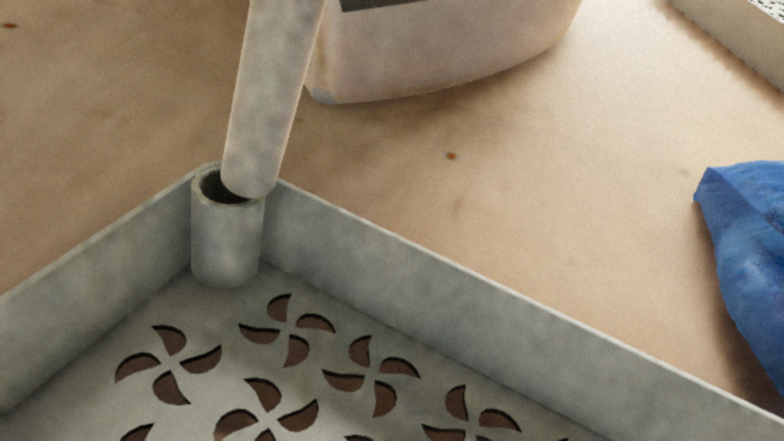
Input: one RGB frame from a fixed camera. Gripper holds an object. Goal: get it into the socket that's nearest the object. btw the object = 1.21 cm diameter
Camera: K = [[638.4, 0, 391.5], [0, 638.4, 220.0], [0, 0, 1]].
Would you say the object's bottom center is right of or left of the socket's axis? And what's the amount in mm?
Right, 4.1 mm

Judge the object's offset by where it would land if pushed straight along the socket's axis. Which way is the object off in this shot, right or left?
It's off to the right.

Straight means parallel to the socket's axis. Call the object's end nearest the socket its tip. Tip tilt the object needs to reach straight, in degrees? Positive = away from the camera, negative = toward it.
-12°

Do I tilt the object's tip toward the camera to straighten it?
Yes.

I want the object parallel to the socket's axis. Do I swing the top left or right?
Left

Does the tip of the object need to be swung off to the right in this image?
Yes.

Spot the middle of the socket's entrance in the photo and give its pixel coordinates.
[229, 185]

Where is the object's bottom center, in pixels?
[248, 177]

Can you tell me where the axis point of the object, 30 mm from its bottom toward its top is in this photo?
[271, 74]

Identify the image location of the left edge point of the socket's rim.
[199, 183]

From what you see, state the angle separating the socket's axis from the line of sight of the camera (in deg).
53 degrees

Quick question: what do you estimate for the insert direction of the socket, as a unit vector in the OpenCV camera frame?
[-0.20, 0.76, 0.62]

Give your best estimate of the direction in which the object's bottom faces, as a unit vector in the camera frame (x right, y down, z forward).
[-0.31, 0.60, 0.74]

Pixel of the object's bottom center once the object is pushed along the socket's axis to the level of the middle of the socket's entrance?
[247, 185]

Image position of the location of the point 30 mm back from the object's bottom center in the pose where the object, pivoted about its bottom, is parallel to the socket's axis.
[257, 53]
